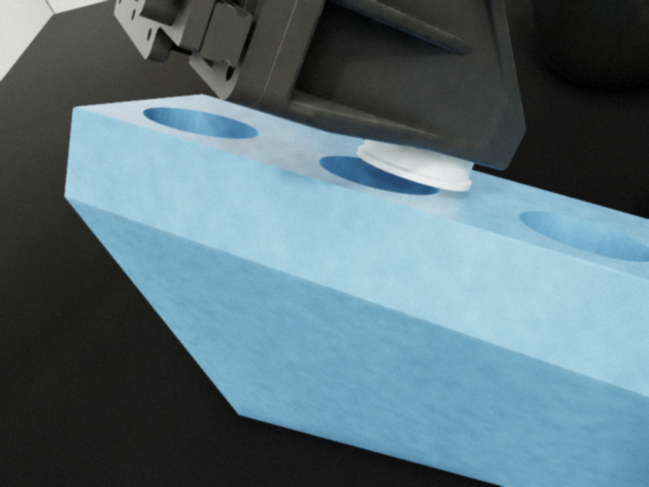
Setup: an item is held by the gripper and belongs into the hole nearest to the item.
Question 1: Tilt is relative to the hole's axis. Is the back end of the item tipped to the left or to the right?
right

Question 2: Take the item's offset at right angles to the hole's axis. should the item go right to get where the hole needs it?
no

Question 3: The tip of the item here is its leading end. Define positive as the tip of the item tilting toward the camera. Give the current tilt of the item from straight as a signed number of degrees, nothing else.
2

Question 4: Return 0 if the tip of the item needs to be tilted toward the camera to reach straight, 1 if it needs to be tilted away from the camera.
1
